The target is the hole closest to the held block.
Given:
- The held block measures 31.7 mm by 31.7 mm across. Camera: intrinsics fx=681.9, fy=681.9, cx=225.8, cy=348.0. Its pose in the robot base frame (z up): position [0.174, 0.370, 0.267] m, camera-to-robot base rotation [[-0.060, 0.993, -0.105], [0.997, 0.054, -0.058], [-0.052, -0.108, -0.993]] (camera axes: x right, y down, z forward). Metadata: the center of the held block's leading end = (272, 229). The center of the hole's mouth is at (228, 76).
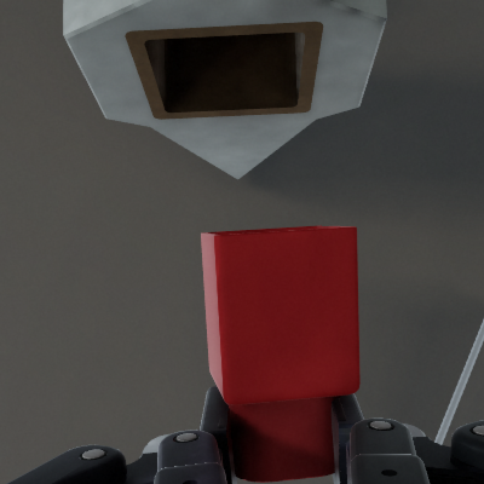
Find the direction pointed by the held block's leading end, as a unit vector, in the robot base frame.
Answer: [-0.95, -0.10, 0.30]
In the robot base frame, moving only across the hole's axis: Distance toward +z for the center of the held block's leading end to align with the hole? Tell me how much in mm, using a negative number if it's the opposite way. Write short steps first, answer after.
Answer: Move to the right ≈ -9.8 mm, along [-0.08, 1.00, -0.01]
Move further from the camera ≈ 0.8 mm, along [0.00, -0.01, -1.00]
z: -9.8 × -0.01 + 0.8 × -1.0 = -0.7 mm
=> -0.7
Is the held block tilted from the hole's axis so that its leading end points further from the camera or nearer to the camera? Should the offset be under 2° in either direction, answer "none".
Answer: Nearer
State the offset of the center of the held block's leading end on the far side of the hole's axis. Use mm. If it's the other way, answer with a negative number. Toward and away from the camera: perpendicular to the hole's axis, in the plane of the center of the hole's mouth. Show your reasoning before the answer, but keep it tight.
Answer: Leading end at (272, 229), hole at (228, 76)
Gap along the axis ≈ 39.1 mm
Pushed straight in, it lands at (267, 73)
Its miss has a component of 1.6 px nearer to the camera
Scale that way ≈ 2.07 px/mm
Offset = 1.6 / 2.07 = 0.8 mm
=> -0.8
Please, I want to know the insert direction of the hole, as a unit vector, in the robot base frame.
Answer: [-1.00, -0.08, 0.00]
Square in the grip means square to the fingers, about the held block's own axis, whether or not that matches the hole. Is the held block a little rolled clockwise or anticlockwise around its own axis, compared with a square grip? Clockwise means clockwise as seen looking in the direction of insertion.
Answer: Clockwise
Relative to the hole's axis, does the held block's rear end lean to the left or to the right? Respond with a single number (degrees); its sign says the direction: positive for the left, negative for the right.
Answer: -1
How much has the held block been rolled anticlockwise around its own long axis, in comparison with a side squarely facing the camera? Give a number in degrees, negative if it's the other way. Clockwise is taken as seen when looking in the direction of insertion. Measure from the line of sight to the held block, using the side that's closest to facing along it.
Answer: -11
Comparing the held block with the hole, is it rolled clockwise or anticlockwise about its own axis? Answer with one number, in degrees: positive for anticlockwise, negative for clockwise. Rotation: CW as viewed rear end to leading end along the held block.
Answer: -10
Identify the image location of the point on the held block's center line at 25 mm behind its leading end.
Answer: (277, 333)
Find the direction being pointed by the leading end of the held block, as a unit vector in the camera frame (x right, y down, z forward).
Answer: [-0.06, -0.98, -0.19]
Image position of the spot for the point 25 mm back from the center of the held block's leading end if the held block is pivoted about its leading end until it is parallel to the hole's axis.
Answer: (276, 334)
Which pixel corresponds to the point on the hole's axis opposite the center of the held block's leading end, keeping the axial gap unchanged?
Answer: (231, 232)
